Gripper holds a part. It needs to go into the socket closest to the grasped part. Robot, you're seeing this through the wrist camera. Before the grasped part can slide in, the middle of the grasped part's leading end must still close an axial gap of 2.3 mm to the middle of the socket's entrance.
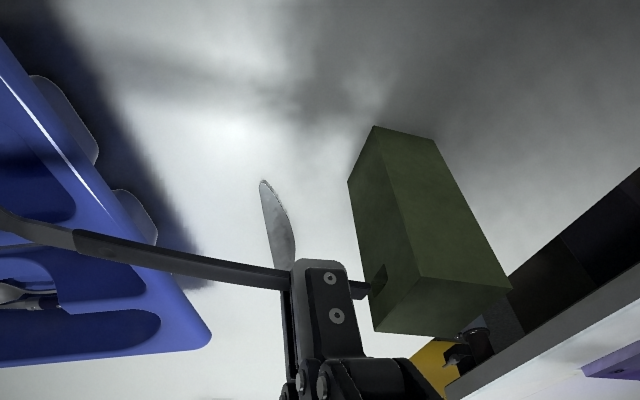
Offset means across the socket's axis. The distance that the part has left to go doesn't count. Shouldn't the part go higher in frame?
Yes
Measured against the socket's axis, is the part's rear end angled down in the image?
no
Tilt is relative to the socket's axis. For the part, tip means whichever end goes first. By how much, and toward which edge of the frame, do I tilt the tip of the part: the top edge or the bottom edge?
3.6° toward the top edge
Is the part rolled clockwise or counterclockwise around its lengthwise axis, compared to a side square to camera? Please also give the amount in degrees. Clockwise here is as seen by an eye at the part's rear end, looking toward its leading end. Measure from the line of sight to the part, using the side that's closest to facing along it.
33.6° counterclockwise
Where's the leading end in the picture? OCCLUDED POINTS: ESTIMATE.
(367, 292)
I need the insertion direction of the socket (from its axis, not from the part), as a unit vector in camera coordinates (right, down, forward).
[0.95, 0.17, 0.24]
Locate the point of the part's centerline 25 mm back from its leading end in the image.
(311, 281)
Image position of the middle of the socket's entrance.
(379, 281)
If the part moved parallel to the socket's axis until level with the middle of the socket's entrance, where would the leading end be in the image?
(372, 293)
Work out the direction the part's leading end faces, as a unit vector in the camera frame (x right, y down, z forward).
[0.95, 0.23, 0.21]
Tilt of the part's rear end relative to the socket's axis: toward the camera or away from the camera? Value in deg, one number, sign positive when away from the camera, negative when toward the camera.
1.1
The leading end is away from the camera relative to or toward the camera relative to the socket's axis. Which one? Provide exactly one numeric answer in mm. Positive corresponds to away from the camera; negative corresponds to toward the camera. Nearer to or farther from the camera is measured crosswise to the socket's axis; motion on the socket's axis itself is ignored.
5.4
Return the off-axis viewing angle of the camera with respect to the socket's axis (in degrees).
64.4
